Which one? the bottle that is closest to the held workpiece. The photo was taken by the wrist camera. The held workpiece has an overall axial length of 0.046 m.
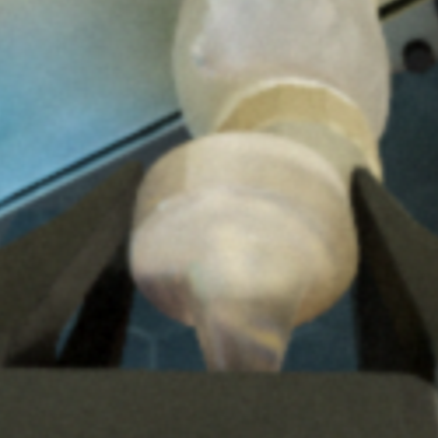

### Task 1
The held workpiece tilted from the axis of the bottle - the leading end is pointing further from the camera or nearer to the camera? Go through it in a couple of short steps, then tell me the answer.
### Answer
If it were straight, the held workpiece would be seen about 36° from end-on
It's seen about 46° from end-on
Its back end leans 46 - 36 = 10° further from the camera, so its leading end points nearer to the camera
So: nearer
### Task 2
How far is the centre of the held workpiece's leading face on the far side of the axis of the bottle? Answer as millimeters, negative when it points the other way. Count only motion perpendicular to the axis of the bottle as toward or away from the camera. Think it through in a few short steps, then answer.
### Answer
Leading end at (244, 205), bottle at (294, 191)
Gap along the axis ≈ 10.9 mm
Pushed straight on, it lands at (246, 176)
Its miss has a component of 13.3 px nearer to the camera
Scale that way ≈ 3.75 px/mm
Offset = 13.3 / 3.75 = 3.5 mm
So: -3.5
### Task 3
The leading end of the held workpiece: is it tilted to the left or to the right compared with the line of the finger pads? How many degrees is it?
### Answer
right, 1 degree
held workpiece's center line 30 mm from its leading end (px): (234, 327)
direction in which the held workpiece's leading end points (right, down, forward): [-0.01, -0.61, 0.79]
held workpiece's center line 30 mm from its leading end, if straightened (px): (235, 307)
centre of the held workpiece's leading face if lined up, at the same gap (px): (294, 221)
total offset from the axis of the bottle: 11.3 mm
